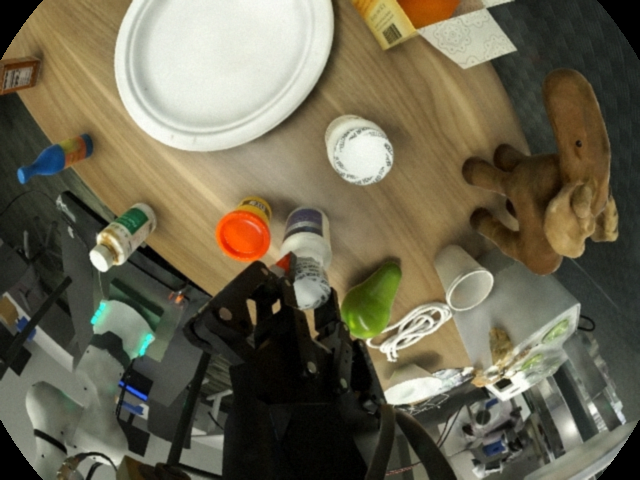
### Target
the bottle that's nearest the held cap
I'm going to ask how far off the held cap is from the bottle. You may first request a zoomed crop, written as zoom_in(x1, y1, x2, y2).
zoom_in(260, 220, 360, 320)
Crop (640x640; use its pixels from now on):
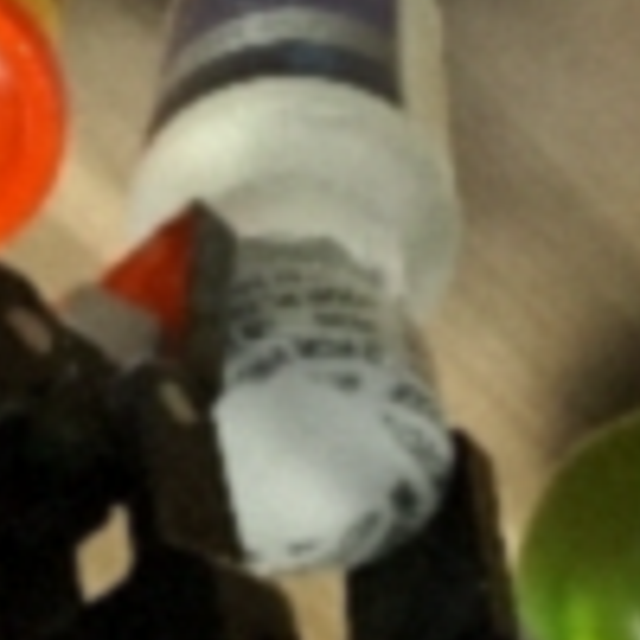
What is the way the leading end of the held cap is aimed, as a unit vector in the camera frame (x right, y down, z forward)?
[-0.02, -0.51, 0.86]
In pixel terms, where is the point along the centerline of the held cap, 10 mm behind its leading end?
(283,427)
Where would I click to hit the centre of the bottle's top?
(287,333)
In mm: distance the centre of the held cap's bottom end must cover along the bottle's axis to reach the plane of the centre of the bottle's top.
2.5 mm
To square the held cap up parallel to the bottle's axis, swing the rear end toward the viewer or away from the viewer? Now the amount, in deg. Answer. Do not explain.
0.8° away
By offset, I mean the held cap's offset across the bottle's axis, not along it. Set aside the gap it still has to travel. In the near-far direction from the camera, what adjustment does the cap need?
Move it nearer the camera.
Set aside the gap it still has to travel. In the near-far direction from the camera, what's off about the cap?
It's too far from the camera.
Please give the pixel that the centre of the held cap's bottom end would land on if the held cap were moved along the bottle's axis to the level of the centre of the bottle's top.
(286,363)
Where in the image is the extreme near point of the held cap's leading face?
(292,254)
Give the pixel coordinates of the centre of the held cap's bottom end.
(286,375)
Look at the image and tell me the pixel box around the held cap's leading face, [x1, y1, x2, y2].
[137, 255, 434, 482]
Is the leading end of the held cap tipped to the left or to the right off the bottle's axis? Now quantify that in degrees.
0.1° left
